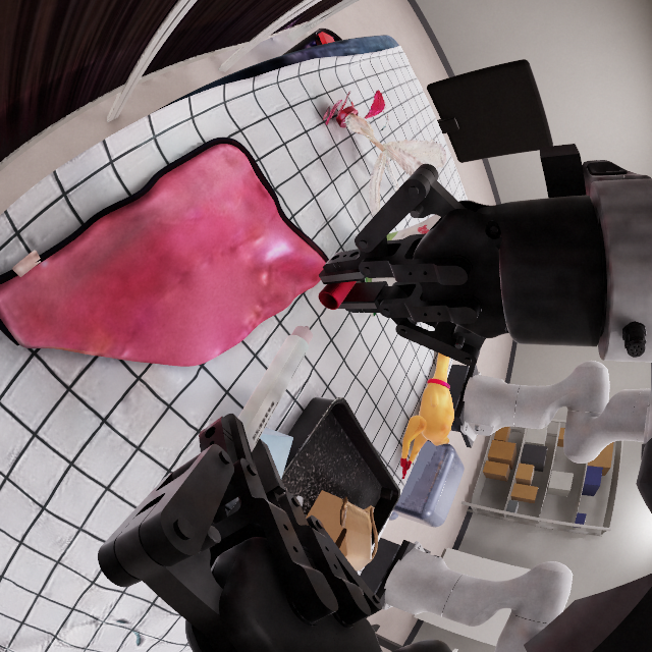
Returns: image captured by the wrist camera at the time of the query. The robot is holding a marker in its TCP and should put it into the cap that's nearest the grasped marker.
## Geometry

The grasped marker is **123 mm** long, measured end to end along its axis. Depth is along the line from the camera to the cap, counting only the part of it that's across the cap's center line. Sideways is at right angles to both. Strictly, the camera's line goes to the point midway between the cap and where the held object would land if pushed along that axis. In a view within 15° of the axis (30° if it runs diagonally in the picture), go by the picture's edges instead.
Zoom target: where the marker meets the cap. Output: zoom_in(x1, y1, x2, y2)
zoom_in(240, 280, 360, 400)
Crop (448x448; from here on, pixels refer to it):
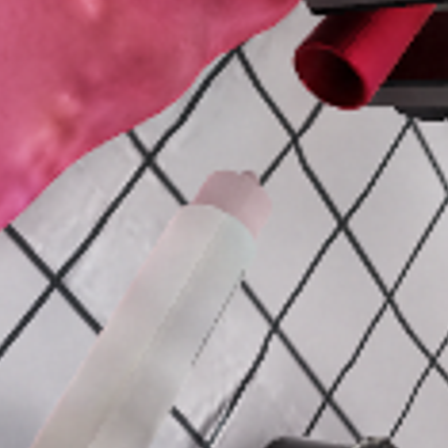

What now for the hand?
Tilt the marker's tail end 6° to the left and 9° further from the camera, pivoting on its leading end. Shift the marker 2.9 mm nearer to the camera. Then slide it straight in.
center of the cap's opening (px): [329, 78]
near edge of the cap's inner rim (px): [344, 60]
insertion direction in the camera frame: [0.51, -0.68, 0.53]
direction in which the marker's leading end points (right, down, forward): [0.36, -0.67, 0.65]
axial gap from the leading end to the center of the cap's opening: 24.1 mm
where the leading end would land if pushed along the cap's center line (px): [323, 84]
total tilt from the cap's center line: 11°
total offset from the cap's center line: 2.9 mm
